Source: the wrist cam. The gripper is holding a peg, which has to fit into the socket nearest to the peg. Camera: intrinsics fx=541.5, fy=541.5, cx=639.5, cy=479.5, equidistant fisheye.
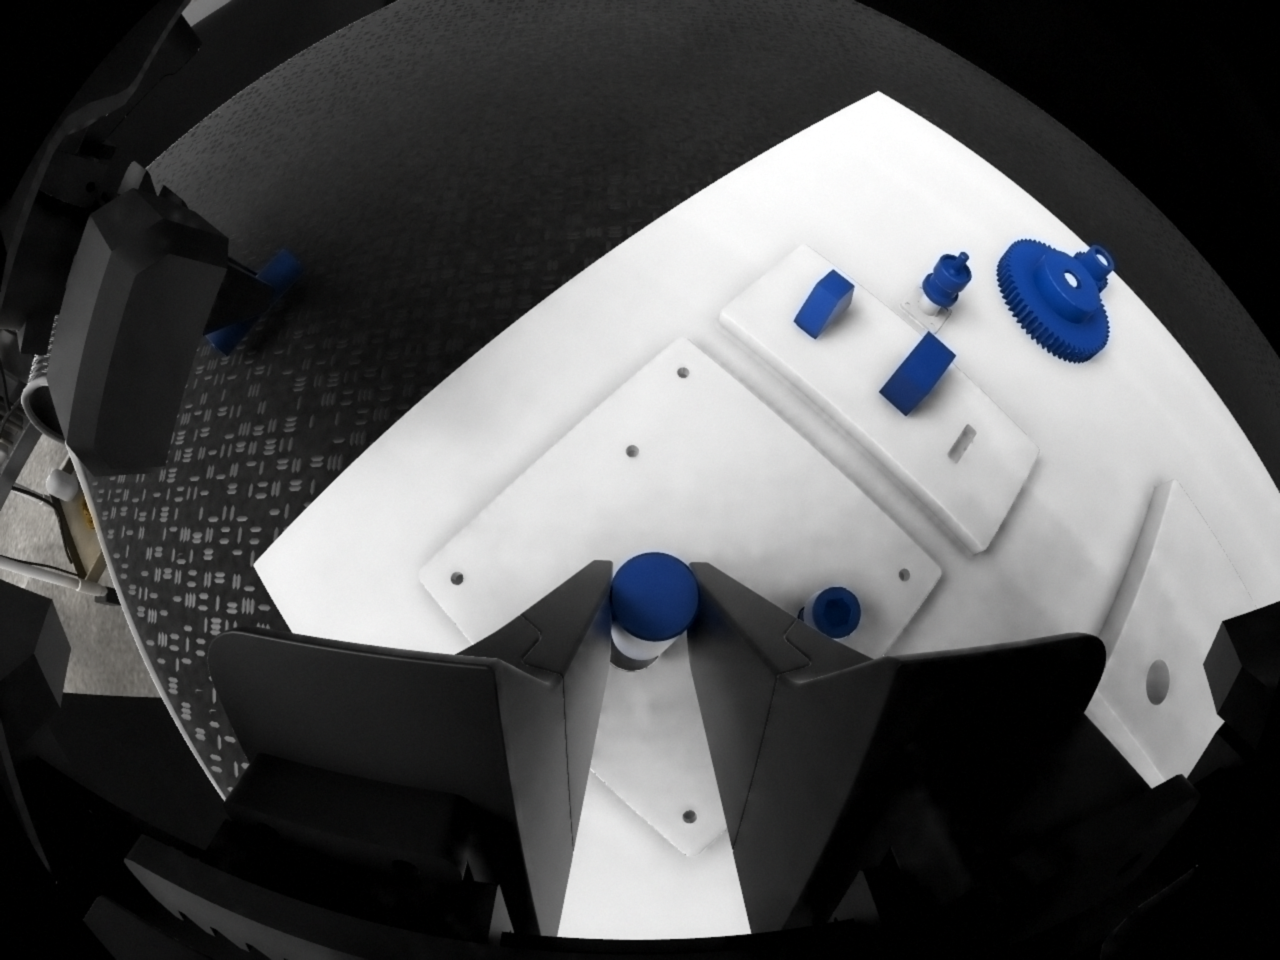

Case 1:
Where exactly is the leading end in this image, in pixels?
(641, 630)
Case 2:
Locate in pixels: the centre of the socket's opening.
(631, 639)
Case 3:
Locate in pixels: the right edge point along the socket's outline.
(664, 639)
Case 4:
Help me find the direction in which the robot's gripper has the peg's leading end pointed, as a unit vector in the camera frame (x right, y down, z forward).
[-0.04, 0.39, 0.92]
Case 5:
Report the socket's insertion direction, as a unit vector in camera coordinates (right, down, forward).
[0.00, 0.32, 0.95]
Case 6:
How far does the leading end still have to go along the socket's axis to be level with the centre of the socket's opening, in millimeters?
Can't tell exactly from nearly end-on: probably 0 to 12 mm. A look from the side would help.
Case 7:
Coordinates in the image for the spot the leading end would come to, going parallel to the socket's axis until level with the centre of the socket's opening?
(641, 630)
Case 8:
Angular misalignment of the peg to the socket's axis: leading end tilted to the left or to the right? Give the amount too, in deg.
left, 2 degrees
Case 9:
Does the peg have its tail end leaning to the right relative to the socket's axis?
yes
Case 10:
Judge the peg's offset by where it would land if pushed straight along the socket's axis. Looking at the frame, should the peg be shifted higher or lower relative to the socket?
Lower
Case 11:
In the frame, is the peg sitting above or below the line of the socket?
Above
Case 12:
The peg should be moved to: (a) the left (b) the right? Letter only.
a
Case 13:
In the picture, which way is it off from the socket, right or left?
right
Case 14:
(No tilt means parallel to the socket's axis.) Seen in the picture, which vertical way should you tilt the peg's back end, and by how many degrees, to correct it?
Down, 4°
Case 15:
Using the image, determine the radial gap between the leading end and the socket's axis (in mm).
3.6 mm
